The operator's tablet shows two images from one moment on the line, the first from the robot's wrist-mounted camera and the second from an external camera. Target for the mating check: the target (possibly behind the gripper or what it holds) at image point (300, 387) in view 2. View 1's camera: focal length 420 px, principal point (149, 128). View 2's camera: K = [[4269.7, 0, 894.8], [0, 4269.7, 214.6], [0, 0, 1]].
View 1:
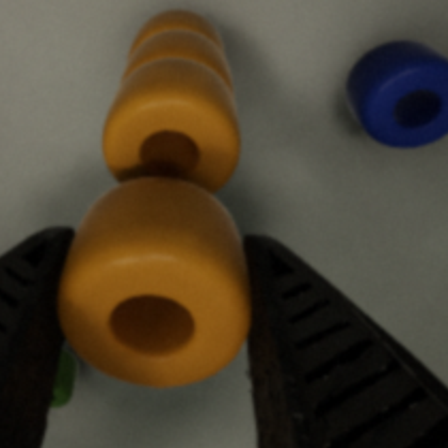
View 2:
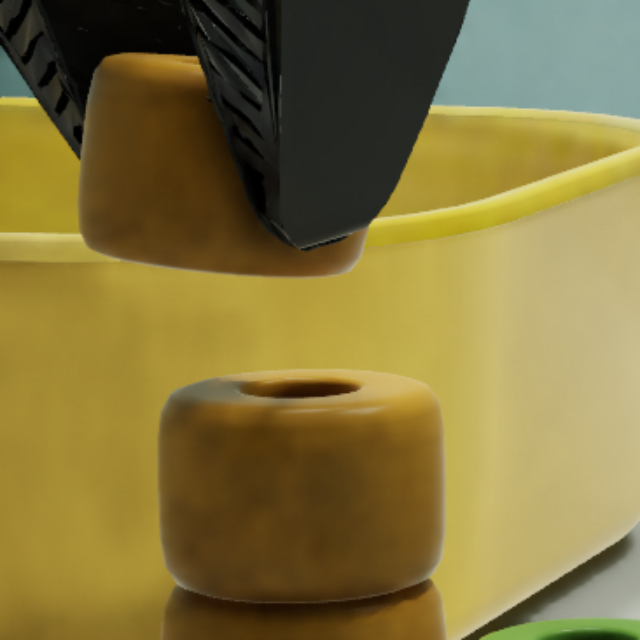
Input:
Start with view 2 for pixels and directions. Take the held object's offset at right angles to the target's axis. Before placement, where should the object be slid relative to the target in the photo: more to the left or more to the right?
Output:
It should be slid more to the right.

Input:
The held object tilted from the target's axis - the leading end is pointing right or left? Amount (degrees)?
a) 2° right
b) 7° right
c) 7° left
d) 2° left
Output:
c

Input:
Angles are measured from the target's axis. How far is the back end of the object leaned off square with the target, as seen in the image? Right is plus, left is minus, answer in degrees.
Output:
7°

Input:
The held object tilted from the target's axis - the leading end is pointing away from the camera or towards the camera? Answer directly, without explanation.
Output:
Towards

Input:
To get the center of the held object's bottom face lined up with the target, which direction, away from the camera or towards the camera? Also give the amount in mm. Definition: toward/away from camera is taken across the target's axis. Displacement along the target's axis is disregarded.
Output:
3 mm away

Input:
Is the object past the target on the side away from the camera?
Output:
No

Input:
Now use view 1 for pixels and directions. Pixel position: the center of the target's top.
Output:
(169, 157)

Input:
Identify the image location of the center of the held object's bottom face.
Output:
(159, 237)

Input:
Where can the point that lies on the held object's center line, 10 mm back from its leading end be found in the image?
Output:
(155, 279)

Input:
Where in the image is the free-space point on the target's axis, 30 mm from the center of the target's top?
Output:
(156, 289)

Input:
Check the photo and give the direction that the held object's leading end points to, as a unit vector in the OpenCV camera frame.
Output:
[0.07, -0.41, 0.91]

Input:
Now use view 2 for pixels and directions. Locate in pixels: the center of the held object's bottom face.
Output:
(218, 262)

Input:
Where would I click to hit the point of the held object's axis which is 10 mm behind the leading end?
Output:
(228, 160)

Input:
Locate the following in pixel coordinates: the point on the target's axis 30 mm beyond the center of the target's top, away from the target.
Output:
(293, 82)

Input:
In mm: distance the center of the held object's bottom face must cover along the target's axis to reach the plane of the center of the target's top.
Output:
13 mm

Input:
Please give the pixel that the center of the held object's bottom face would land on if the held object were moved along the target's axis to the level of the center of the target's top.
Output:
(222, 394)

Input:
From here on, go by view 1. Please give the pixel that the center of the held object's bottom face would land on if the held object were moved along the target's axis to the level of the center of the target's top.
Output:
(164, 190)
